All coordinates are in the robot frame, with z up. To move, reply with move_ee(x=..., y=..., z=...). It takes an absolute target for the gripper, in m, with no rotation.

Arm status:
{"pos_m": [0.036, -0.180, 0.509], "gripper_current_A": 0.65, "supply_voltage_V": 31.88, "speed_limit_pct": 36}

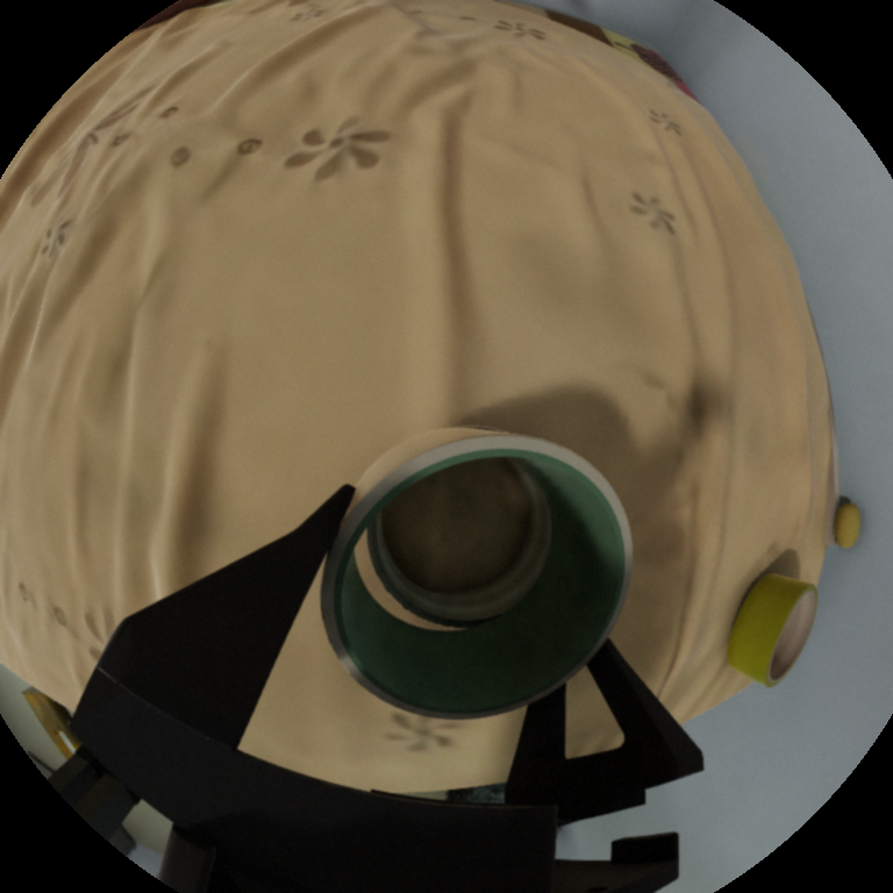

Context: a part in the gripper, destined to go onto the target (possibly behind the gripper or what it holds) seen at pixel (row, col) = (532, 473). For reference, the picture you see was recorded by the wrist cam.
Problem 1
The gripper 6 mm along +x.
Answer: move_ee(x=0.042, y=-0.180, z=0.509)
